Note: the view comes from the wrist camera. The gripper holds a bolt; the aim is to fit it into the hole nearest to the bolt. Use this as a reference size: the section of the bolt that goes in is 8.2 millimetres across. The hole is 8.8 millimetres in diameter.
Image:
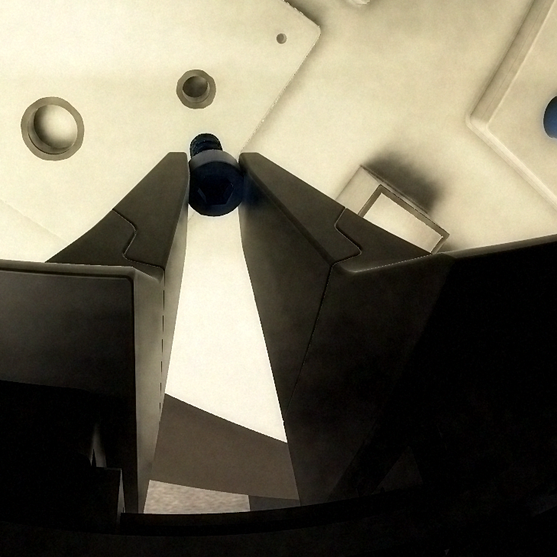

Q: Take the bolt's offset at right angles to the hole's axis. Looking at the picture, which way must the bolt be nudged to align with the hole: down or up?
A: Up
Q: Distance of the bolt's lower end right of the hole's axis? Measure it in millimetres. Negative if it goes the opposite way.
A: 0.9
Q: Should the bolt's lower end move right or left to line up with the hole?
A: Left
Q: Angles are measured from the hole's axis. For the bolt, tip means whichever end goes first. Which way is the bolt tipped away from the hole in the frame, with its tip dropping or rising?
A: rising
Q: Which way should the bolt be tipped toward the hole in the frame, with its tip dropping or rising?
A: dropping
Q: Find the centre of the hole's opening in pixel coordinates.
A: (196, 89)
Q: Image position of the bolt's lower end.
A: (205, 147)
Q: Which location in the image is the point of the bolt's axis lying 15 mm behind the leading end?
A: (210, 167)
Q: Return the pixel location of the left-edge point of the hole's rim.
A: (182, 89)
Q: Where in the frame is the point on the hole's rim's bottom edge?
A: (195, 103)
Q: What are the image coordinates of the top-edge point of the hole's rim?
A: (196, 75)
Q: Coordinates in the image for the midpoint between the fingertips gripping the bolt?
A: (205, 174)
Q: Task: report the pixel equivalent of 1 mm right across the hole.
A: 3.1
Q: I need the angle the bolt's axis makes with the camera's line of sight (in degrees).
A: 19
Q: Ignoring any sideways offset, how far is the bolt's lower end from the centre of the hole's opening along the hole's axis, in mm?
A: Can't tell exactly from nearly end-on: roughly 18 to 35 mm. A look from the side would help.
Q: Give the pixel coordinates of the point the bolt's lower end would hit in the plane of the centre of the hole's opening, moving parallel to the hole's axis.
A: (198, 118)
